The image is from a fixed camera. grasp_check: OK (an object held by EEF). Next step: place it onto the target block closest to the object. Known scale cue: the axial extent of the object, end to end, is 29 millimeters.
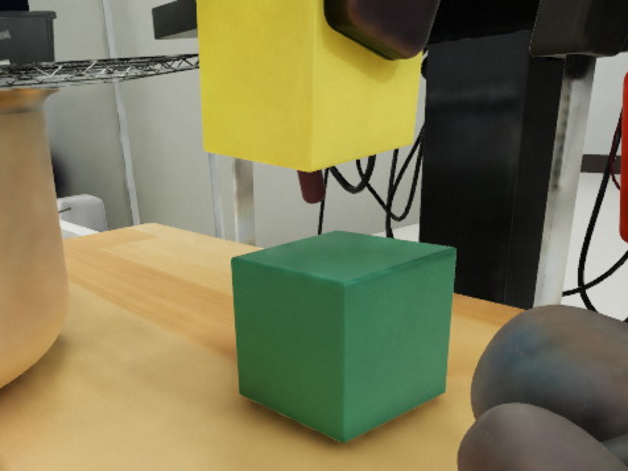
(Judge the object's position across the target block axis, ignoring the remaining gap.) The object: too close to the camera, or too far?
Too far

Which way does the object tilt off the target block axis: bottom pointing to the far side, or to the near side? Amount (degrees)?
far side, 6 degrees

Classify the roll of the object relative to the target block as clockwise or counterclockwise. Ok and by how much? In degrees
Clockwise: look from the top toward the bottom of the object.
counterclockwise, 2 degrees

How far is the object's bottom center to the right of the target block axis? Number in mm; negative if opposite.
-6.2

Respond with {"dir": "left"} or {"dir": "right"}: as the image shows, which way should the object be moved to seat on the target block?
{"dir": "right"}

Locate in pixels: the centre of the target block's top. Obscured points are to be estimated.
(340, 252)

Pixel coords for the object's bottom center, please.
(306, 148)

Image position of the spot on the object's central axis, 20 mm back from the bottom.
(309, 32)

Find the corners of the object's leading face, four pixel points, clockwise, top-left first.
(202, 151), (303, 129), (414, 144), (309, 173)

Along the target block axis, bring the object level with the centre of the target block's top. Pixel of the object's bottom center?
(307, 237)
